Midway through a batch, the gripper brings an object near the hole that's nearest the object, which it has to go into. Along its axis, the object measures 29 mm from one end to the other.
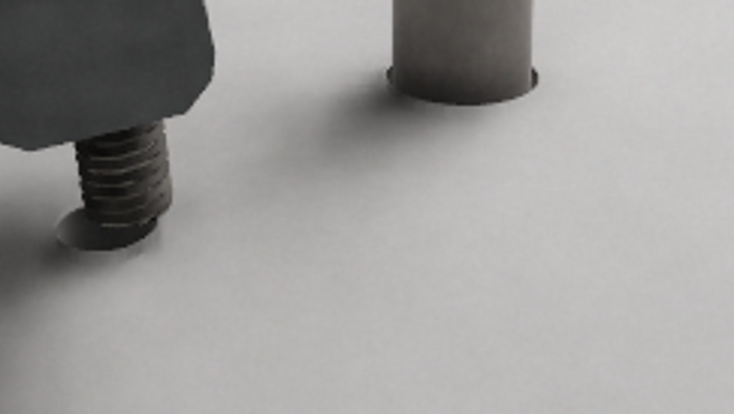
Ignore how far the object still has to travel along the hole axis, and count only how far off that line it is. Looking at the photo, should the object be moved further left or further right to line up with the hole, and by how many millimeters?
Further left, 2.1 mm
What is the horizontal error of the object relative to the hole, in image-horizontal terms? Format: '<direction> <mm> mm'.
right 2.1 mm
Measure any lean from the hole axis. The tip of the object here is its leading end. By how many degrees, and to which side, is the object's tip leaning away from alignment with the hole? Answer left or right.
3 degrees, right
